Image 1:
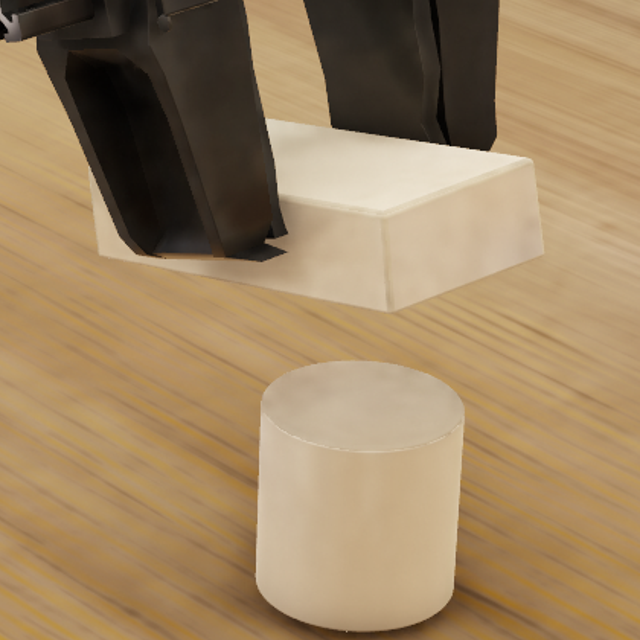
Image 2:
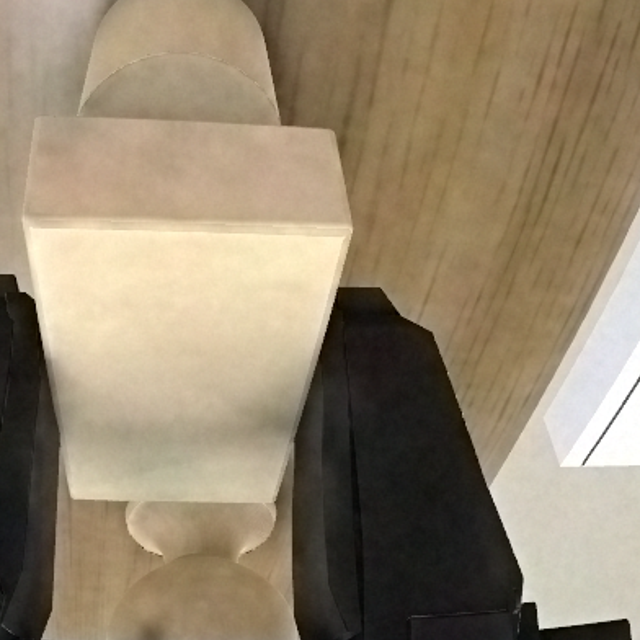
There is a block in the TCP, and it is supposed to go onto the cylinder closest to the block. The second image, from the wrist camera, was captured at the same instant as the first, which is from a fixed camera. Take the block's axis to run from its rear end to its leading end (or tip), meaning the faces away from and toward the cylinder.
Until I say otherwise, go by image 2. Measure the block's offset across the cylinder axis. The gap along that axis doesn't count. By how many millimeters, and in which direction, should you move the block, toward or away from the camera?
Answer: 10.1 mm toward the camera
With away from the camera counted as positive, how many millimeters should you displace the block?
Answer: -10.1 mm
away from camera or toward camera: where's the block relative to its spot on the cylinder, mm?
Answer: away from camera, 10.1 mm
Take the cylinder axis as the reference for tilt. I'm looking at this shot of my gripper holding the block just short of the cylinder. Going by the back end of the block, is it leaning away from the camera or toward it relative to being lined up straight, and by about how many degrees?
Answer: Away from the camera, 10.5°
